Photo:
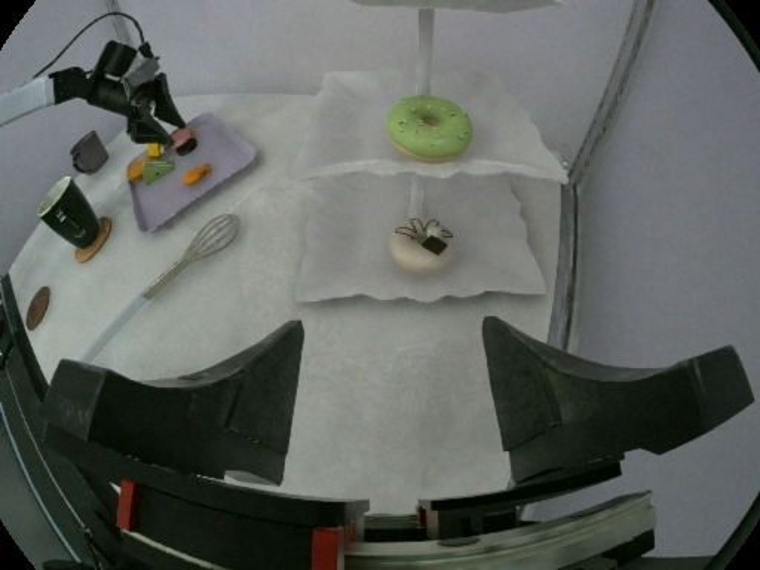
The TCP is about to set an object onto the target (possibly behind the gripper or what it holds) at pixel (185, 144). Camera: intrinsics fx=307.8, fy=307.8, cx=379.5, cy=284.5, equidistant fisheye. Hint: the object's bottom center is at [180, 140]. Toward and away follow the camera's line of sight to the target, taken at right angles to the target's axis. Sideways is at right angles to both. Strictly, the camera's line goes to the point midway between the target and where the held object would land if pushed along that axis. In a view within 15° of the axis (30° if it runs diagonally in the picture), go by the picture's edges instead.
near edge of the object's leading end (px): [182, 144]
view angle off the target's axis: 67 degrees
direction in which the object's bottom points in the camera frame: [0.05, 0.39, 0.92]
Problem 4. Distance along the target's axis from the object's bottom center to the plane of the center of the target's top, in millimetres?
Unclear at this size: about 0 to 34 mm. A closer look would settle it.
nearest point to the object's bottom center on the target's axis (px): [182, 138]
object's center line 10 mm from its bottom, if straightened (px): [178, 136]
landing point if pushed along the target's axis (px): [183, 145]
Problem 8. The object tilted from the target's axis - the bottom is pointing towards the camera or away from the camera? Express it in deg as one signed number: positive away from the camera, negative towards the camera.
5
